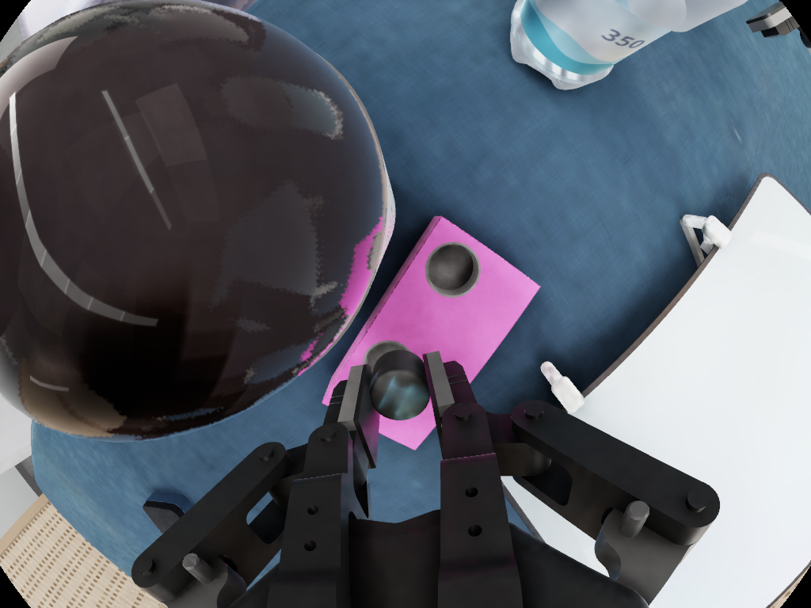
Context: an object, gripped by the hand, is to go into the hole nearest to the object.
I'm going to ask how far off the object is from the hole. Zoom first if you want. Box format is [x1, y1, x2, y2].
[350, 280, 480, 410]
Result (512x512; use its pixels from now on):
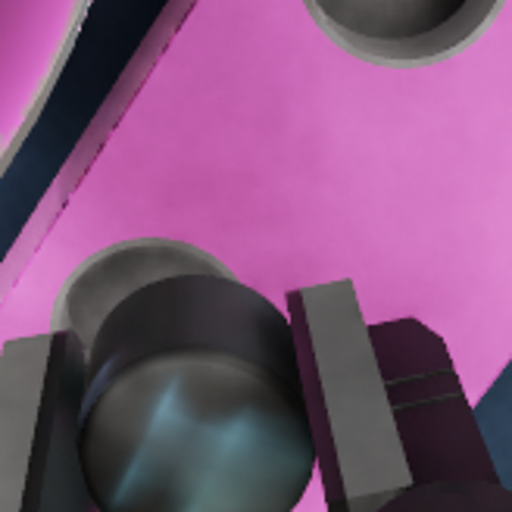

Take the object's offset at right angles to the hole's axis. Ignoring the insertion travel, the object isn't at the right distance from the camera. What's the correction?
Move it farther from the camera.

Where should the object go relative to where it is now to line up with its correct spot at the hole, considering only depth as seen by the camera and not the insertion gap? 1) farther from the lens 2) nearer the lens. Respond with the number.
1

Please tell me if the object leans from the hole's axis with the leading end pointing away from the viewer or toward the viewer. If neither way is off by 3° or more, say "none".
none
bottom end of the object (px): (195, 372)
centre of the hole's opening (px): (152, 333)
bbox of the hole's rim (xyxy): [58, 245, 248, 416]
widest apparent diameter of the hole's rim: 190 px
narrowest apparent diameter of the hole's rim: 170 px
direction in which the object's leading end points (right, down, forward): [-0.02, -0.25, 0.97]
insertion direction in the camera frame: [-0.02, -0.26, 0.97]
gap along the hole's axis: 0.0218 m
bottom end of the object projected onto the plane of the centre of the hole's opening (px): (195, 289)
